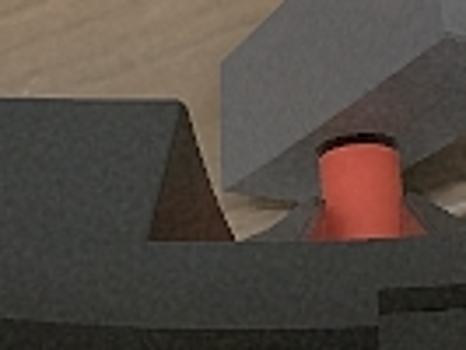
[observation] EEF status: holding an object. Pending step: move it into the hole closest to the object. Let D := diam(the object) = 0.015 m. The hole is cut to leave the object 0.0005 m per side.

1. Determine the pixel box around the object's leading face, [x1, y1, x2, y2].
[319, 143, 397, 169]
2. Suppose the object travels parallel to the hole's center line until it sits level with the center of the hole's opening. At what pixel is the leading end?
[357, 146]
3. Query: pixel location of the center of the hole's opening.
[357, 148]
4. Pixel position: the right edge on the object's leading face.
[397, 153]
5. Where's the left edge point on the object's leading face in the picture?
[319, 160]
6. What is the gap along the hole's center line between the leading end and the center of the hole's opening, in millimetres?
2.2 mm
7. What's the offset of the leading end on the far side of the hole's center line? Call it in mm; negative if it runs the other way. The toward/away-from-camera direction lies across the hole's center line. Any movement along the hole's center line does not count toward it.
-0.9
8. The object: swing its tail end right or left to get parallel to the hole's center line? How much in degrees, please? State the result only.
right, 1°
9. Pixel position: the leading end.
[358, 157]
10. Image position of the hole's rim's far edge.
[359, 161]
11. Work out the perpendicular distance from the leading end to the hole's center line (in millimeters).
0.9 mm
